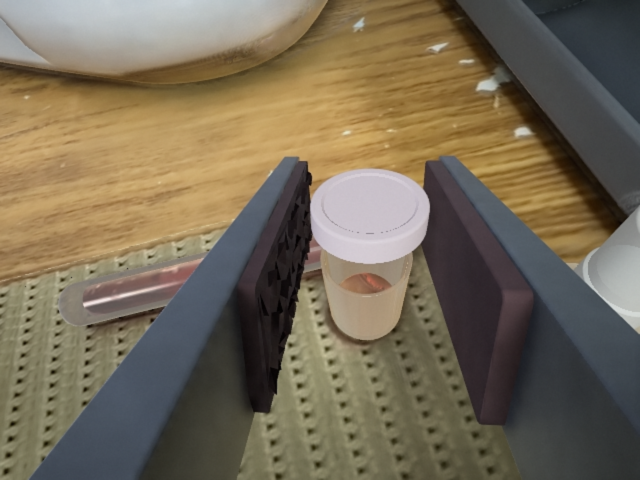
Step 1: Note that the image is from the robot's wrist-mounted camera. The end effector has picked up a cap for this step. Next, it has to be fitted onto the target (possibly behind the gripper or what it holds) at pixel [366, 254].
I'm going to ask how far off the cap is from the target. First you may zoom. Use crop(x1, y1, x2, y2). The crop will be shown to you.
crop(290, 150, 510, 370)
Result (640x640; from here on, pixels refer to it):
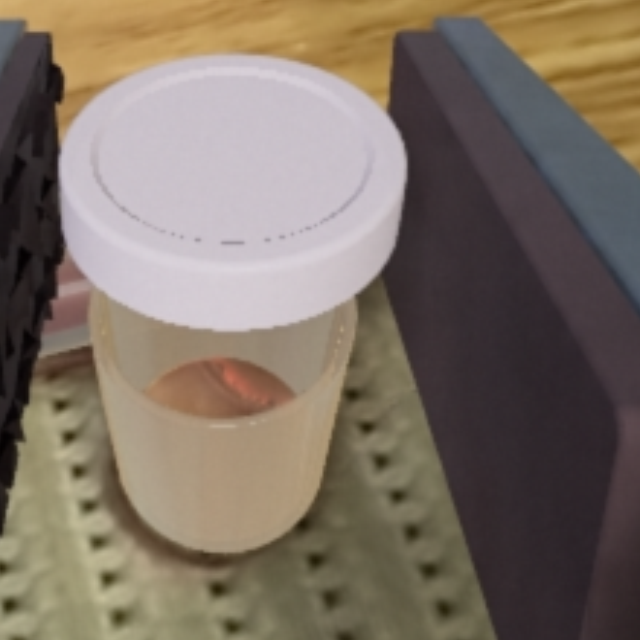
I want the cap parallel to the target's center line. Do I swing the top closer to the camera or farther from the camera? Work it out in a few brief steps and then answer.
Lower end at (228, 211)
10 mm back along its center line: (231, 95)
If it were straight, that would be at (230, 121)
The difference has a component of 29.5 px farther from the camera
At about 12.16 px/mm, that's 29.5 / 12.16 = 2.4 mm
Its top leans asin(2.4 / 10) = 14° that way, so its lower end points closer to the camera
=> Closer
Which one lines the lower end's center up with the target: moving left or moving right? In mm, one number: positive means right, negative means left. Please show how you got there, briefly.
Lower end at (228, 211), target at (221, 305)
Gap along the axis ≈ 13.0 mm
Pushed straight on, it lands at (225, 303)
Its miss has a component of 4.0 px right
Scale that way ≈ 12.63 px/mm
Offset = 4.0 / 12.63 = 0.3 mm
=> -0.3
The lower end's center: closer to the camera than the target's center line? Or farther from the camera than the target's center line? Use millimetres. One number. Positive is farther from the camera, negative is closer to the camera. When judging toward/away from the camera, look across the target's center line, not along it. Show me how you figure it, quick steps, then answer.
Lower end at (228, 211), target at (221, 305)
Gap along the axis ≈ 13.0 mm
Pushed straight on, it lands at (225, 303)
Its miss has a component of 1.7 px farther from the camera
Scale that way ≈ 10.86 px/mm
Offset = 1.7 / 10.86 = 0.2 mm
=> 0.2
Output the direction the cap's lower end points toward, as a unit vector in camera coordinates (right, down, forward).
[0.06, 0.72, 0.69]
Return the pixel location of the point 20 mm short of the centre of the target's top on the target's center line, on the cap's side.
(224, 152)
